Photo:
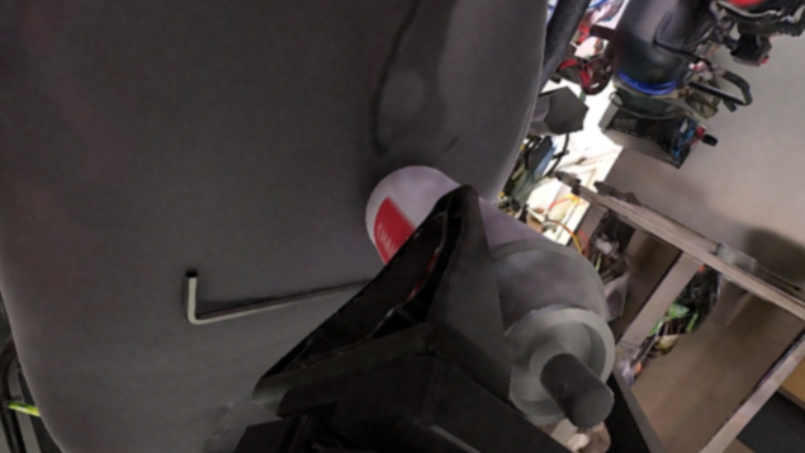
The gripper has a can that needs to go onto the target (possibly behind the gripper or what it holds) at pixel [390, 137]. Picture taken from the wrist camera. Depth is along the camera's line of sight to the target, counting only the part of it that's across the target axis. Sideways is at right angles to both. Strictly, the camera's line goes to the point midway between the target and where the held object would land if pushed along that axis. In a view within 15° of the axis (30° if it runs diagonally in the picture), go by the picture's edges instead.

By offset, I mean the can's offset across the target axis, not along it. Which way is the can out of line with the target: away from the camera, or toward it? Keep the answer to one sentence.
It is out of line away from the camera.
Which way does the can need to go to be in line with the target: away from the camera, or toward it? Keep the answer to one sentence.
It needs to go toward the camera.
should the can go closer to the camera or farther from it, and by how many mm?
closer to the camera, 29 mm
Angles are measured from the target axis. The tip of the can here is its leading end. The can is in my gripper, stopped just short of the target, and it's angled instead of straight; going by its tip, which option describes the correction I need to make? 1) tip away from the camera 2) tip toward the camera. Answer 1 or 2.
2
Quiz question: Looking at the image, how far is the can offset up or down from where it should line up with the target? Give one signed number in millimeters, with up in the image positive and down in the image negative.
-23 mm
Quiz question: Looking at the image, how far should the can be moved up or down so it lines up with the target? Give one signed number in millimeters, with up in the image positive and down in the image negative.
+23 mm
